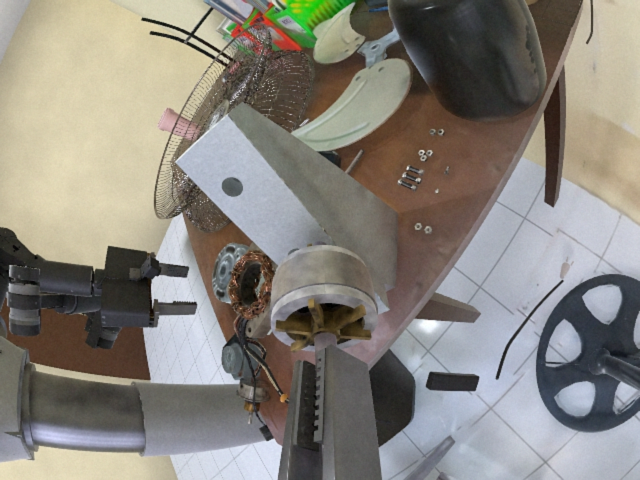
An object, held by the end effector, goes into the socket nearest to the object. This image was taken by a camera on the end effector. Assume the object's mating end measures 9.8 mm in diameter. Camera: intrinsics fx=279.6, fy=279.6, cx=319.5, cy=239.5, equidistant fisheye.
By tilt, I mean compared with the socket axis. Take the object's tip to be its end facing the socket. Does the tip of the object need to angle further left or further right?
Further right
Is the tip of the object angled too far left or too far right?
Too far left
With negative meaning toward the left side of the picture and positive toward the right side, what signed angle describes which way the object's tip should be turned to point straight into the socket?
+2°
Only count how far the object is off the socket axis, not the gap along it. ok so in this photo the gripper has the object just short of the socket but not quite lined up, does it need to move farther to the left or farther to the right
farther to the left
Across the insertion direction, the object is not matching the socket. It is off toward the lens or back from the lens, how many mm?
Toward the lens, 14.9 mm.
